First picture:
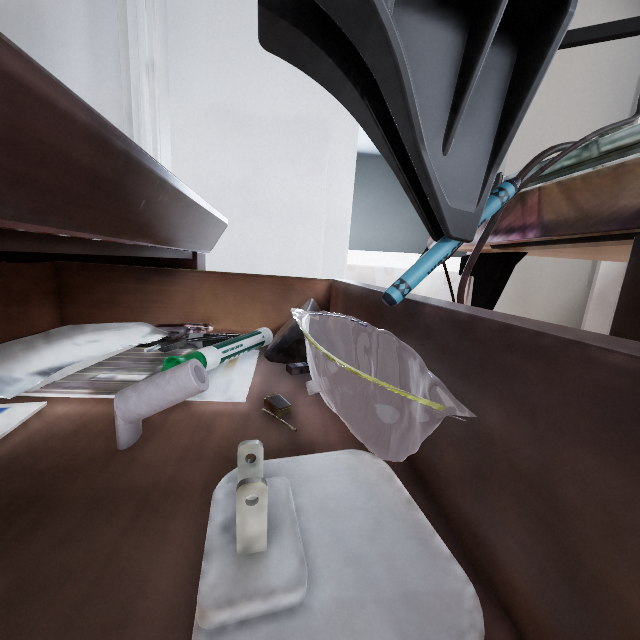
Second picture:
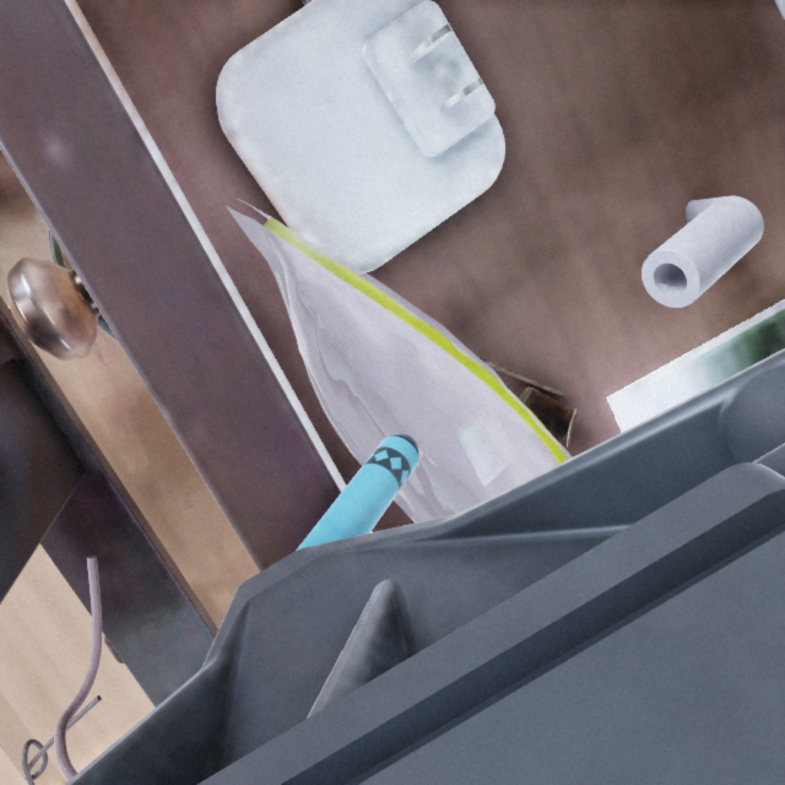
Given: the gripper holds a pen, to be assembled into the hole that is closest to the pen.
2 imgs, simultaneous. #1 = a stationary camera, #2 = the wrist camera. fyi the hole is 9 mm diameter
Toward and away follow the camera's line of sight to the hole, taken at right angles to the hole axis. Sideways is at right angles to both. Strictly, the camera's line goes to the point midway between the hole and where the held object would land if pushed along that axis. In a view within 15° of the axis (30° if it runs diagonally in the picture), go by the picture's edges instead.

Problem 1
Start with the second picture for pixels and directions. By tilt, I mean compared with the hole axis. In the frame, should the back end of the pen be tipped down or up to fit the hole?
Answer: up
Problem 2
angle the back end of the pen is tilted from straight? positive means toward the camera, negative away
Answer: +15.3°
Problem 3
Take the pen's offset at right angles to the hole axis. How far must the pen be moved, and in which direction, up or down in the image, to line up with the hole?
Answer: 9 mm down
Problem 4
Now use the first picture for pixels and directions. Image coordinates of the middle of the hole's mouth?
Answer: (200, 374)
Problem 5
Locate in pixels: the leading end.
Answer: (385, 302)
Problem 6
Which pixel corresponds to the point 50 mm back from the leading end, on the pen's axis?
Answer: (466, 226)
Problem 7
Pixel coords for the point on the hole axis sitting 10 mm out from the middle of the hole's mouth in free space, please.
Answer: (220, 365)
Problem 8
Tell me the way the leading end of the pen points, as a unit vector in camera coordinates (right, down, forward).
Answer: [-0.73, 0.68, -0.04]
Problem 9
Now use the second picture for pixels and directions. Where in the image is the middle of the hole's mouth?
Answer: (669, 279)
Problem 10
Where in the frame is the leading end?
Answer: (406, 444)
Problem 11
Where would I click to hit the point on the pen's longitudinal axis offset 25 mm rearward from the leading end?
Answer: (341, 530)
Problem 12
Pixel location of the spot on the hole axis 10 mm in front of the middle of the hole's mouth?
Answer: (649, 297)
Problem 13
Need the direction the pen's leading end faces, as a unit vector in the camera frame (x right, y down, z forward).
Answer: [0.44, -0.53, 0.73]
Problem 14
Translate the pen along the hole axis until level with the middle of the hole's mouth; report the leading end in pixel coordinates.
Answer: (648, 249)
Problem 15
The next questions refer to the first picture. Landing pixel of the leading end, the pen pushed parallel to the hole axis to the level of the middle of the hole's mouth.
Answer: (196, 387)
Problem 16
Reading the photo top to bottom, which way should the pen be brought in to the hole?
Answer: Toward the top
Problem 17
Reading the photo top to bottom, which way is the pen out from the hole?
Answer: Toward the bottom
